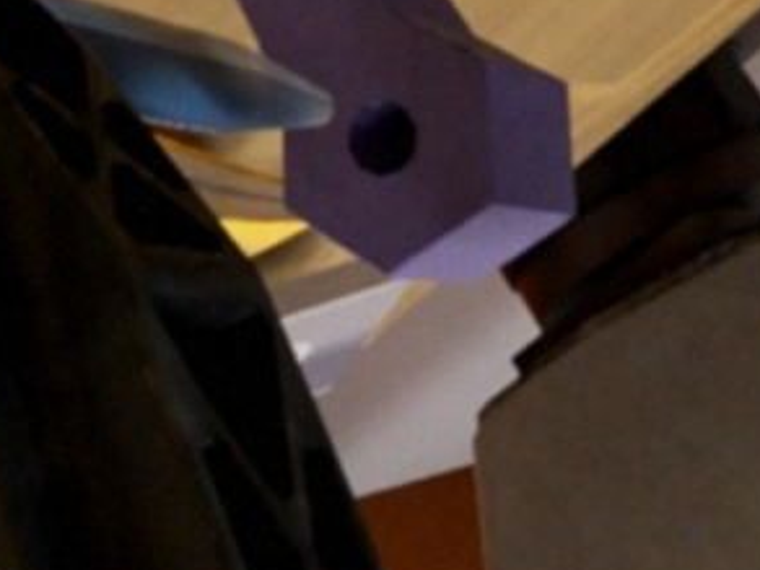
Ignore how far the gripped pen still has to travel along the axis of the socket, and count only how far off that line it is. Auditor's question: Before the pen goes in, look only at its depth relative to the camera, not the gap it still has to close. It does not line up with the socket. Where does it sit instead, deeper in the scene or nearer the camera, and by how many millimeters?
Nearer the camera, 4.7 mm
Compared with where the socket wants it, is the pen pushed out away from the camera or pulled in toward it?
Pulled in
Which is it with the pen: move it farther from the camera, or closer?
Move it farther from the camera, 4.7 mm.
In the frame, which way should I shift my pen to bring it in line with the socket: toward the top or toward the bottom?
bottom
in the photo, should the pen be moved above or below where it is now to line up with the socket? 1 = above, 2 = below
2
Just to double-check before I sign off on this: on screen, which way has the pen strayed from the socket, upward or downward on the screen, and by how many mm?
Upward, 2.1 mm
